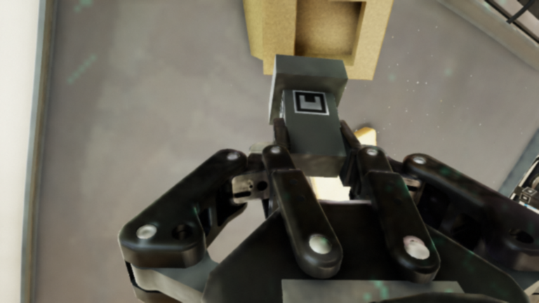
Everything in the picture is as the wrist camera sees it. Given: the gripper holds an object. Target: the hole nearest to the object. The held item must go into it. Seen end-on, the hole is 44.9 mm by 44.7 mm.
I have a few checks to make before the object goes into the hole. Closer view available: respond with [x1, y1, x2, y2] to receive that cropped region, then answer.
[190, 0, 460, 270]
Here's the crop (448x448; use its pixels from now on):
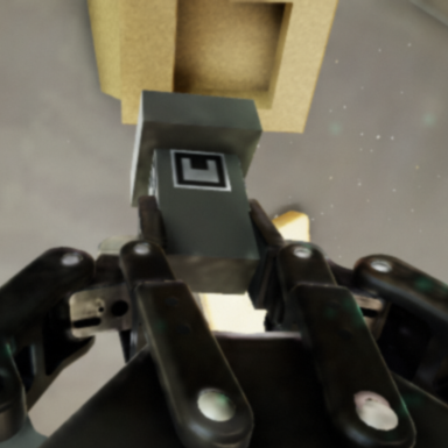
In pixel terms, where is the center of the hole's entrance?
(226, 58)
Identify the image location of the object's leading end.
(187, 140)
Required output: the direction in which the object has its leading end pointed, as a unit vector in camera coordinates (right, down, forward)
[-0.01, -0.77, 0.64]
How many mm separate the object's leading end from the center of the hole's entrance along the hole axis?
36 mm
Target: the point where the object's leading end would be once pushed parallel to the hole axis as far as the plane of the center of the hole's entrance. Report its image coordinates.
(191, 97)
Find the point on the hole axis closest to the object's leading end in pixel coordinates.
(228, 99)
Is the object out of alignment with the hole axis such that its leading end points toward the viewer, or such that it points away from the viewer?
Toward
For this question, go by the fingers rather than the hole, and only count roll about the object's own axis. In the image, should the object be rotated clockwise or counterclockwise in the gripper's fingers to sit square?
counterclockwise
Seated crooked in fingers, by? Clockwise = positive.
+3.1°
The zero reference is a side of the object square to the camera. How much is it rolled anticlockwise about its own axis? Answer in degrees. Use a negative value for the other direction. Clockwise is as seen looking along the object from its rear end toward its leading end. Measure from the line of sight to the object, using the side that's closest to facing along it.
-16.8
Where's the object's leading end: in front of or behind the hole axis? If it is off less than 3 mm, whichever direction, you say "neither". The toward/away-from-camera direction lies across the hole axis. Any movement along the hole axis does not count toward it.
Behind
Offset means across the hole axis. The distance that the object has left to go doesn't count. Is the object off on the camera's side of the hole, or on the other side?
the other side
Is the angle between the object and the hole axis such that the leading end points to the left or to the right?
Left
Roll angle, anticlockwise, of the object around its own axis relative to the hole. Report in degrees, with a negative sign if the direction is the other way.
-6.8
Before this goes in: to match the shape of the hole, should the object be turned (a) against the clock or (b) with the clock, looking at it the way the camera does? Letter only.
a
